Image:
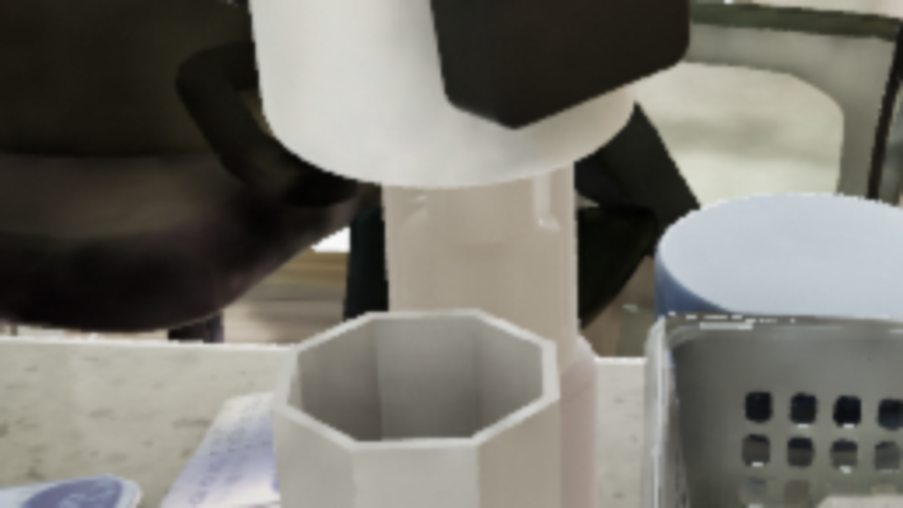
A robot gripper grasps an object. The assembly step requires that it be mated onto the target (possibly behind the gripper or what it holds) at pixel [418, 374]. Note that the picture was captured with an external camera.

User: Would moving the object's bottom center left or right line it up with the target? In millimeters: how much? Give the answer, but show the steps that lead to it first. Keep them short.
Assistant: Bottom at [455, 113], target at [418, 374]
Gap along the axis ≈ 24.7 mm
Pushed straight on, it lands at [465, 341]
Its miss has a component of 47.9 px right
Scale that way ≈ 10.22 px/mm
Offset = 47.9 / 10.22 = 4.7 mm
So: Left, 4.7 mm
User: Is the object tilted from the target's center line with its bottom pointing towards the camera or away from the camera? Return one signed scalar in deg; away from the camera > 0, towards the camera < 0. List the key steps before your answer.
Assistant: If it were straight, the object would be seen about 69° from end-on
It's seen about 66° from end-on
Its back end leans 69 - 66 = 3° towards the camera, so its bottom points away from the camera
So: +3
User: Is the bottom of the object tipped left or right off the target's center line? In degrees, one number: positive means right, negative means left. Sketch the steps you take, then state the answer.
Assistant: Bottom at [455, 113]
10 mm back along its center line: [446, 12]
If it were straight, that would be at [451, 10]
The difference has a component of 4.7 px left
At about 11.14 px/mm, that's 4.7 / 11.14 = 0.4 mm
Its back end leans asin(0.4 / 10) = 2° that way, so its bottom points right
So: +2
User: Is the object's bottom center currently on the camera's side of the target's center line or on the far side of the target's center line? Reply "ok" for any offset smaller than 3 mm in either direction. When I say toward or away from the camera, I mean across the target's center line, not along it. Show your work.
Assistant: Bottom at [455, 113], target at [418, 374]
Gap along the axis ≈ 24.7 mm
Pushed straight on, it lands at [465, 341]
Its miss has a component of 30.4 px away from the camera
Scale that way ≈ 4.87 px/mm
Offset = 30.4 / 4.87 = 6.2 mm
So: Far side
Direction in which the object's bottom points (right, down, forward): [-0.04, 0.84, 0.53]
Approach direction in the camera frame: [-0.06, 0.88, 0.47]
